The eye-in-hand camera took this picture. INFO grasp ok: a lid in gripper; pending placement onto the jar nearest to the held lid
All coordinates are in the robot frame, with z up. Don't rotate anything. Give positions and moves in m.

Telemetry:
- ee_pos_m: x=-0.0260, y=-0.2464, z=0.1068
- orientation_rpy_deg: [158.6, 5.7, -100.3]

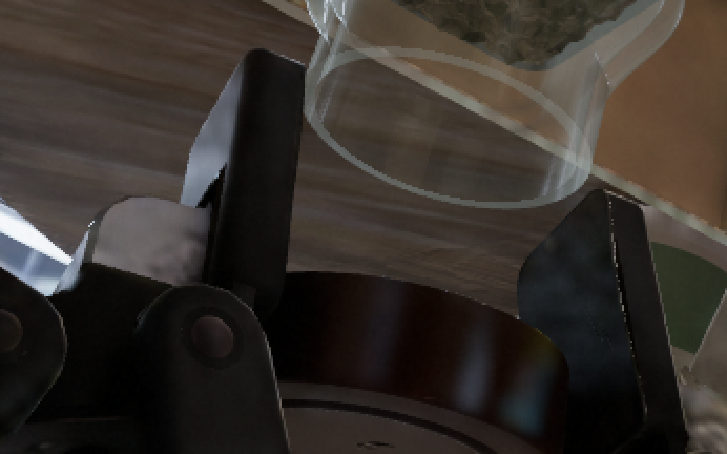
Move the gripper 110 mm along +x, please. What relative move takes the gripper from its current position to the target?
x=0.1100, y=0.0000, z=0.0000
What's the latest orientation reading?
[158.6, 5.7, -100.3]
